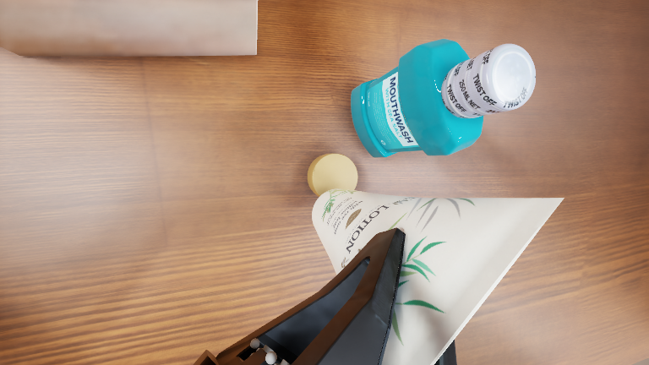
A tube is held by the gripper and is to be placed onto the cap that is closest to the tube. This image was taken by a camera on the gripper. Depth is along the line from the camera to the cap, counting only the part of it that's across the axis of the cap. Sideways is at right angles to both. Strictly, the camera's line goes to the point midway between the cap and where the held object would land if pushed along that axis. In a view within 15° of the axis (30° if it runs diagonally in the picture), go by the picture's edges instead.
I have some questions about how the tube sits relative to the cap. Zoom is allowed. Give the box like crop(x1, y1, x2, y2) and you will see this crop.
crop(250, 70, 480, 300)
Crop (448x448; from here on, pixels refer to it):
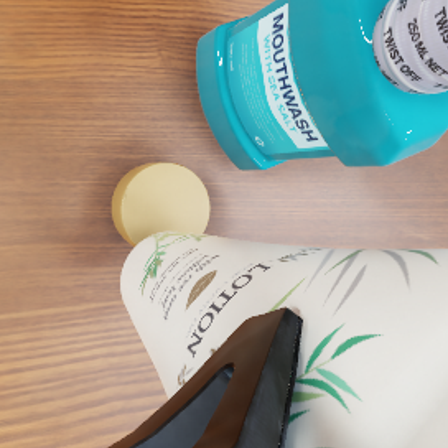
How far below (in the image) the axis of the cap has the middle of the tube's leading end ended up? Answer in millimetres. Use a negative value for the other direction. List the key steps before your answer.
Leading end at (170, 281), cap at (166, 209)
Gap along the axis ≈ 15.7 mm
Pushed straight on, it lands at (161, 276)
Its miss has a component of 64.1 px down in the image
Scale that way ≈ 2.01 px/mm
Offset = 64.1 / 2.01 = 31.9 mm
=> 31.9
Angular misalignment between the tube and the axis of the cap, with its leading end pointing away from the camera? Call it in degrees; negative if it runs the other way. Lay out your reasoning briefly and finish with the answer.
Leading end at (170, 281)
50 mm back along its center line: (197, 299)
If it were straight, that would be at (210, 305)
The difference has a component of 13.3 px closer to the camera
At about 2.4 px/mm, that's 13.3 / 2.4 = 5.5 mm
Its back end leans asin(5.5 / 50) = 6° that way, so its leading end points farther from the camera
=> 6
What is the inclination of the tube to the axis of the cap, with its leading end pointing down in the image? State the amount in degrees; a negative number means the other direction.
0
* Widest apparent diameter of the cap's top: 95 px
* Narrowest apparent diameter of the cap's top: 90 px
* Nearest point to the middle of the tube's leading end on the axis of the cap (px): (176, 211)
